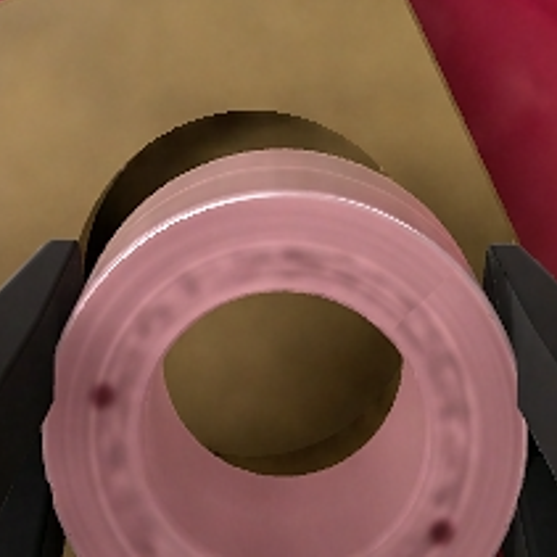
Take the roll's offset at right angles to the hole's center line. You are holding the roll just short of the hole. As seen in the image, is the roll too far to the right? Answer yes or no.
Yes

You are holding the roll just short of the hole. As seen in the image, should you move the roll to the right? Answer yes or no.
No

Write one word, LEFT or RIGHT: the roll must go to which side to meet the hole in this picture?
LEFT

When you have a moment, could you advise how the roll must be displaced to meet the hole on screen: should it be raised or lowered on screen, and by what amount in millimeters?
Raised, 2.1 mm

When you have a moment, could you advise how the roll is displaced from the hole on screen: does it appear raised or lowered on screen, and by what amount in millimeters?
Lowered, 2.1 mm

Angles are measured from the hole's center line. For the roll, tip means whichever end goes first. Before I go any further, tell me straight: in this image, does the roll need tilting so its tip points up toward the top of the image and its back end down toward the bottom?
No

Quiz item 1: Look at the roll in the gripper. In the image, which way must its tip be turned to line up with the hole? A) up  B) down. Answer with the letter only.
B
